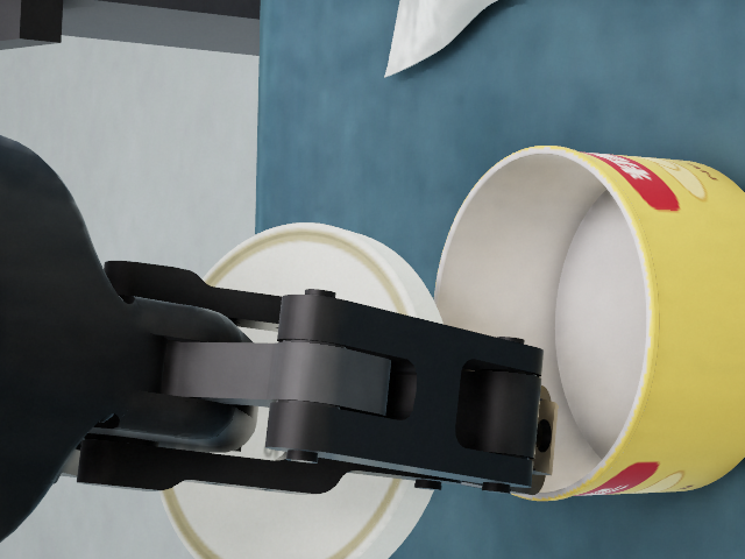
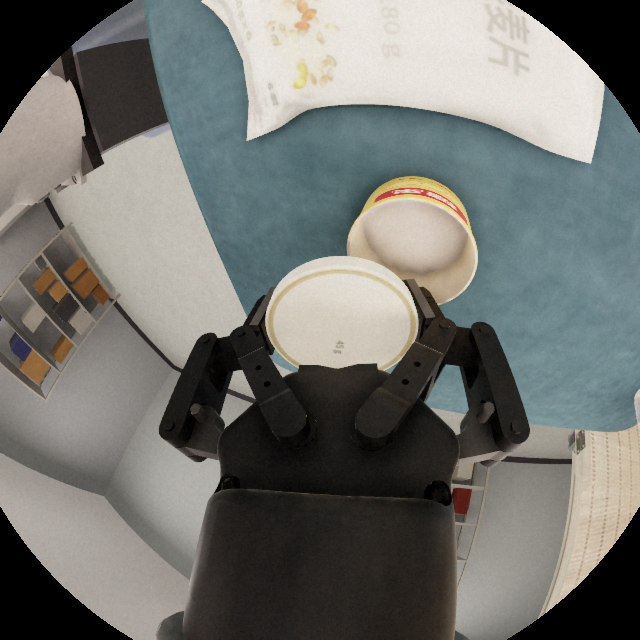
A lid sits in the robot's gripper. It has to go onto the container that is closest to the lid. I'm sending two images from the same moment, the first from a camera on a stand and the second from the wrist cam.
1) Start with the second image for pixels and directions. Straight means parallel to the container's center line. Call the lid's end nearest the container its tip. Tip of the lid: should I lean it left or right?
Right.
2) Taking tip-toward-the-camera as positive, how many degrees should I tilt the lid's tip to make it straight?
11 degrees
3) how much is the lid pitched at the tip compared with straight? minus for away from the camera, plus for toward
-11°
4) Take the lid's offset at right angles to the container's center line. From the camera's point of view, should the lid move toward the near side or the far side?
Toward the near side.
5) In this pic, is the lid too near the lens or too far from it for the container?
Too far
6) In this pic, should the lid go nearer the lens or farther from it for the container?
Nearer
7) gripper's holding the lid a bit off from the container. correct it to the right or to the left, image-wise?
to the right
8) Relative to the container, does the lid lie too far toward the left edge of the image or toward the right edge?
It lies too far toward the left edge.
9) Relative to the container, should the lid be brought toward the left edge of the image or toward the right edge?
It should be brought toward the right edge.
